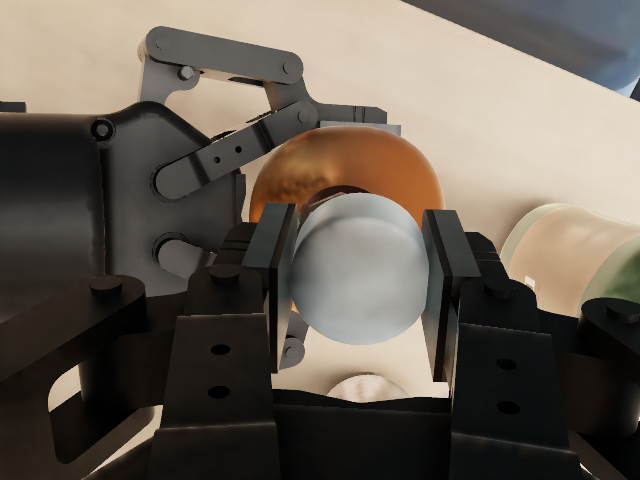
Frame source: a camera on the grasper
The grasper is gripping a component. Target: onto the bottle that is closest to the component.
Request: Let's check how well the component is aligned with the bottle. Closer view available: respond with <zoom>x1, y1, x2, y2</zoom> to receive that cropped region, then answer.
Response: <zoom>240, 70, 500, 330</zoom>
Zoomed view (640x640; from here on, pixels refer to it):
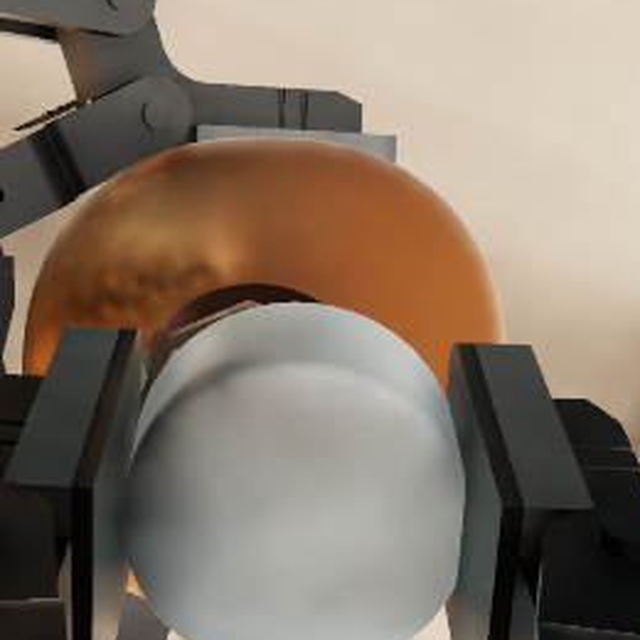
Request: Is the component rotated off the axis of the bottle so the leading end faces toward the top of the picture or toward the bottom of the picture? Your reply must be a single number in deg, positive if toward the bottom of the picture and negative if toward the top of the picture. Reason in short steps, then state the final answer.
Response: Leading end at (295, 449)
10 mm back along its center line: (295, 494)
If it were straight, that would be at (294, 464)
The difference has a component of 30.6 px toward the bottom of the picture
At about 11.32 px/mm, that's 30.6 / 11.32 = 2.7 mm
Its back end leans asin(2.7 / 10) = 16° that way, so its leading end points toward the top of the picture
Answer: -16
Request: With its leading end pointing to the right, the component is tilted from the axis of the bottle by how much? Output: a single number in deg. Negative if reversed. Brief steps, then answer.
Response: Leading end at (295, 449)
10 mm back along its center line: (295, 494)
If it were straight, that would be at (294, 464)
The difference has a component of 0.9 px to the right
At about 11.46 px/mm, that's 0.9 / 11.46 = 0.1 mm
Its back end leans asin(0.1 / 10) = 1° that way, so its leading end points to the left
Answer: -1
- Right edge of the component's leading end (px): (455, 450)
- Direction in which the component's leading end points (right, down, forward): [0.05, -0.38, 0.92]
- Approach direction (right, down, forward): [0.06, -0.11, 0.99]
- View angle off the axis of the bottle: 7 degrees
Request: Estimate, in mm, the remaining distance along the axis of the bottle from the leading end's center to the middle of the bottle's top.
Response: Can't tell exactly from nearly end-on: roughly 10 to 29 mm. A look from the side would help.
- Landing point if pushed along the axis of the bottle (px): (296, 426)
